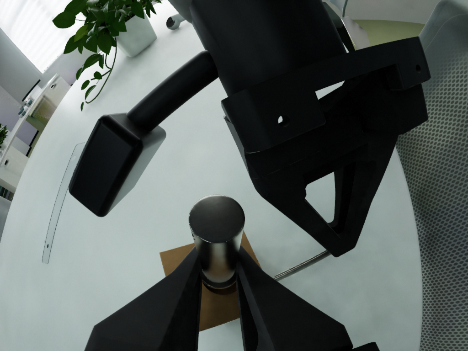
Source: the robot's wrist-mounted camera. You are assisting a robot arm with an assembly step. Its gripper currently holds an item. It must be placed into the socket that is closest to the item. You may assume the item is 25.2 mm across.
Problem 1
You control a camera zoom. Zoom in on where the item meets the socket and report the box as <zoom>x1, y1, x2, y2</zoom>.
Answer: <zoom>170, 180, 300, 310</zoom>
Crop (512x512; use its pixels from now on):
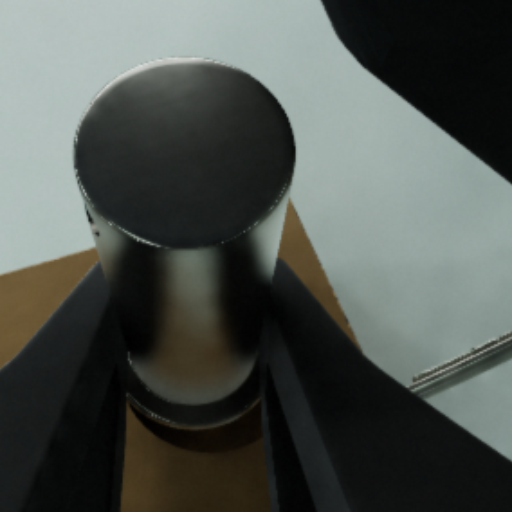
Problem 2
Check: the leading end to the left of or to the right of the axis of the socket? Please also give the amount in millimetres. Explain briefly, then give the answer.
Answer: Leading end at (193, 349), socket at (209, 366)
Gap along the axis ≈ 8.4 mm
Pushed straight in, it lands at (193, 363)
Its miss has a component of 16.0 px left
Scale that way ≈ 6.34 px/mm
Offset = 16.0 / 6.34 = 2.5 mm
Answer: 2.5 mm left
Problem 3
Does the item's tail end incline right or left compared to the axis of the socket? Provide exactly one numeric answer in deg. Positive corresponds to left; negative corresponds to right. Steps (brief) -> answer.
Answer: Leading end at (193, 349)
50 mm back along its center line: (187, 215)
If it were straight, that would be at (189, 215)
The difference has a component of 2.0 px left
At about 10.29 px/mm, that's 2.0 / 10.29 = 0.2 mm
Its tail end leans asin(0.2 / 50) = 0° that way
Answer: 0
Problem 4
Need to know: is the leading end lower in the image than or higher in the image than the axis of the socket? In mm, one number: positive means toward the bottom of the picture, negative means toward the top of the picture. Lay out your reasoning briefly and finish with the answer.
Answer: Leading end at (193, 349), socket at (209, 366)
Gap along the axis ≈ 8.4 mm
Pushed straight in, it lands at (193, 363)
Its miss has a component of 2.1 px toward the top of the picture
Scale that way ≈ 5.93 px/mm
Offset = 2.1 / 5.93 = 0.4 mm
Answer: -0.4
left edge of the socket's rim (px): (119, 362)
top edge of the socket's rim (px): (211, 283)
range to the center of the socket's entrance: 13.9 cm
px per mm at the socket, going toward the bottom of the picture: 5.9
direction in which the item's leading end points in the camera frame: [-0.05, 0.64, 0.76]
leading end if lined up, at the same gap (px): (210, 352)
